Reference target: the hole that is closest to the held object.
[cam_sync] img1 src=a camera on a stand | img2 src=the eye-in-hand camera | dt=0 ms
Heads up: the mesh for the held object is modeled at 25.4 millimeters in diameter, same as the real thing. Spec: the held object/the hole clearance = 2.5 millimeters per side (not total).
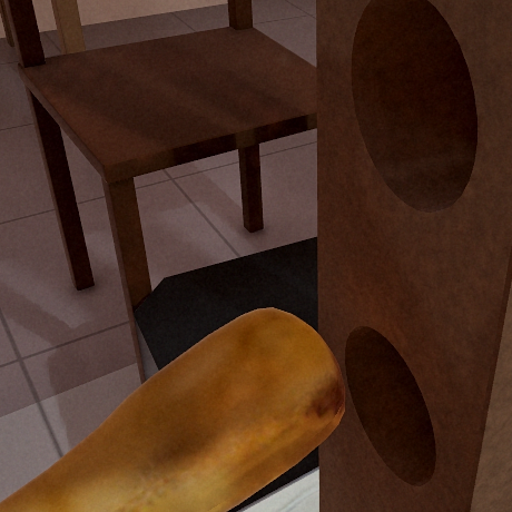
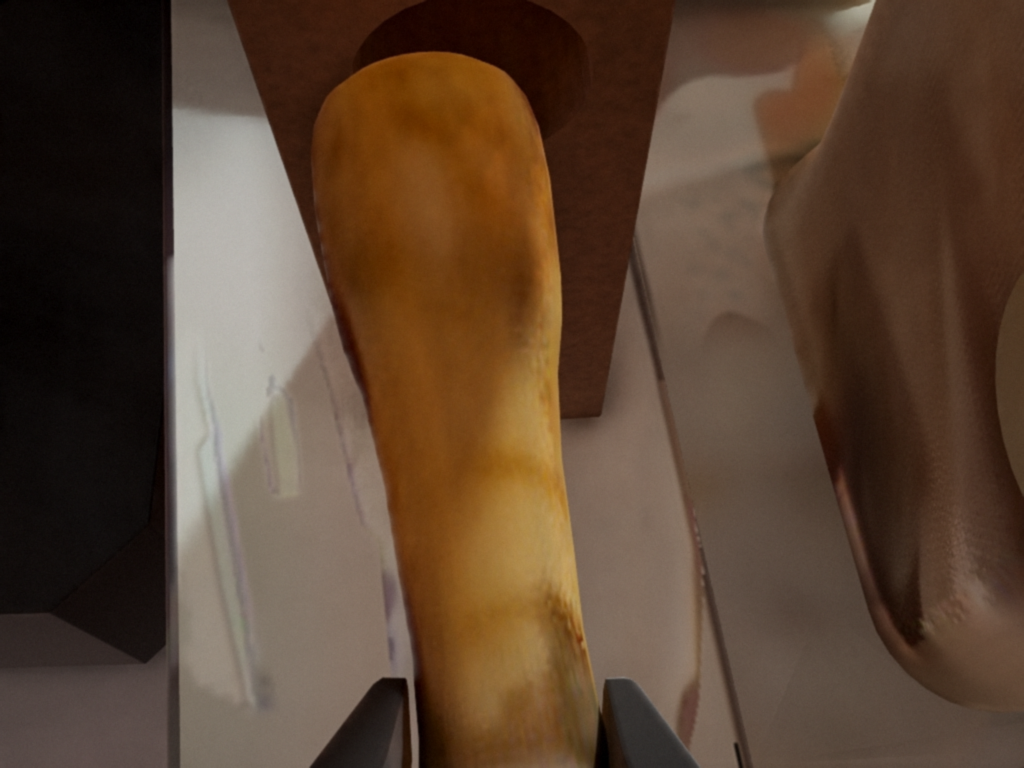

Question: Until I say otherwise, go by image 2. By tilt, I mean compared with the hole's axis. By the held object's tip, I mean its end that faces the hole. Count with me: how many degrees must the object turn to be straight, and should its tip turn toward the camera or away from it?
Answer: 16 degrees, away from the camera.

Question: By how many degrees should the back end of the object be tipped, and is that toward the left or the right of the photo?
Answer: 5°, toward the left.

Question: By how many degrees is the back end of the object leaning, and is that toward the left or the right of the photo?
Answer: 5°, toward the right.

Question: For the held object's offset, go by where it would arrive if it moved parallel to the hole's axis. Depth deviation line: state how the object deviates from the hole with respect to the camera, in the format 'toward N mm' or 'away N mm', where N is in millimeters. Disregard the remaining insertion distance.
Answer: toward 13.4 mm

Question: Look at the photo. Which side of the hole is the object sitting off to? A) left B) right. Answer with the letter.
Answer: A
